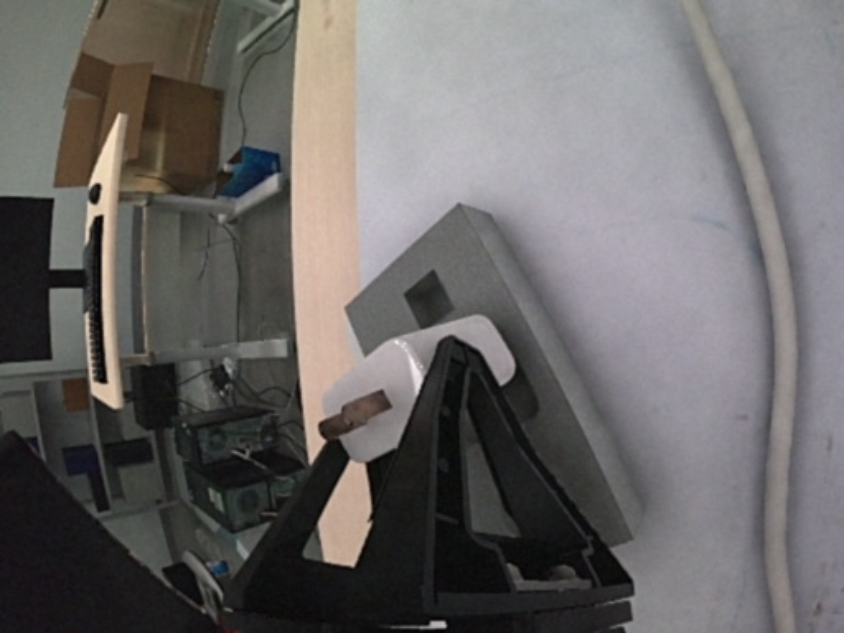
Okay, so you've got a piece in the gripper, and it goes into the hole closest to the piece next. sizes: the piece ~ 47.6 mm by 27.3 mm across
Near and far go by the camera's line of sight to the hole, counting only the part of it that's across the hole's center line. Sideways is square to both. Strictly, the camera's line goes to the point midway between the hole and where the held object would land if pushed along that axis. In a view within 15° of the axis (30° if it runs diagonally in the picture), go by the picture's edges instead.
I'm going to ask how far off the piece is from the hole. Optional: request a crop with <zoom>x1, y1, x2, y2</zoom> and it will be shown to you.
<zoom>290, 190, 610, 510</zoom>
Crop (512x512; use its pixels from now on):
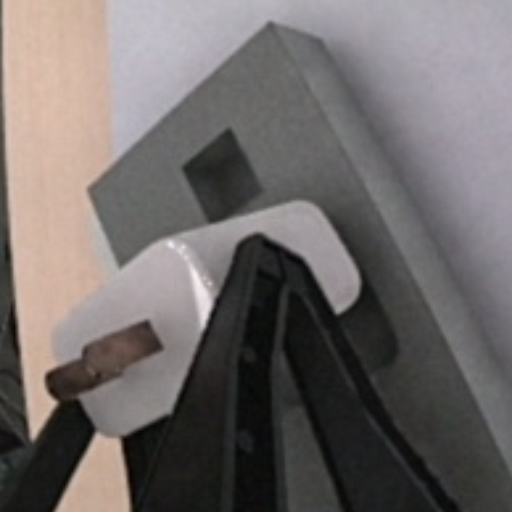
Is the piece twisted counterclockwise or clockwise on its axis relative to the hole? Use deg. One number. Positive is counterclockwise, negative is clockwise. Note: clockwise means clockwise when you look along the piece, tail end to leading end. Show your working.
Across its leading end, its midline runs from (243, 240) to (298, 334)
Matched to the hole, that would run from (243, 240) to (297, 334)
So it's rolled about 1° counterclockwise
Final answer: 1
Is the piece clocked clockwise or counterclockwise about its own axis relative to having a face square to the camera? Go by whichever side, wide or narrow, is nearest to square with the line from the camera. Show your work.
Across its leading end, its midline runs from (243, 240) to (298, 334)
Square to the camera, that would run from (247, 237) to (293, 336)
So it's rolled about 6° counterclockwise
Final answer: counterclockwise
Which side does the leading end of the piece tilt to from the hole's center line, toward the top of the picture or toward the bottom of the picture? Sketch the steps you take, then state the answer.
Leading end at (270, 287)
50 mm back along its center line: (129, 350)
If it were straight, that would be at (119, 321)
The difference has a component of 30.5 px toward the bottom of the picture
At about 5.42 px/mm, that's 30.5 / 5.42 = 5.6 mm
Its tail end leans asin(5.6 / 50) = 6° that way, so its leading end points toward the top of the picture
Final answer: up
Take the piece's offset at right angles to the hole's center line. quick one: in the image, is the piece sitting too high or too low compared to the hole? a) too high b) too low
a
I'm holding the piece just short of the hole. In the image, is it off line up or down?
up
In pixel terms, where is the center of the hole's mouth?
(303, 346)
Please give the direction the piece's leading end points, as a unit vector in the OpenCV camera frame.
[0.59, -0.14, 0.80]
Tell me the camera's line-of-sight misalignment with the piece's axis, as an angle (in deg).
35 deg
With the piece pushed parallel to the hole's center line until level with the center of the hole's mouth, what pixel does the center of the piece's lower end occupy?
(283, 283)
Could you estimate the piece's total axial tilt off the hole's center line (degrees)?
6 deg
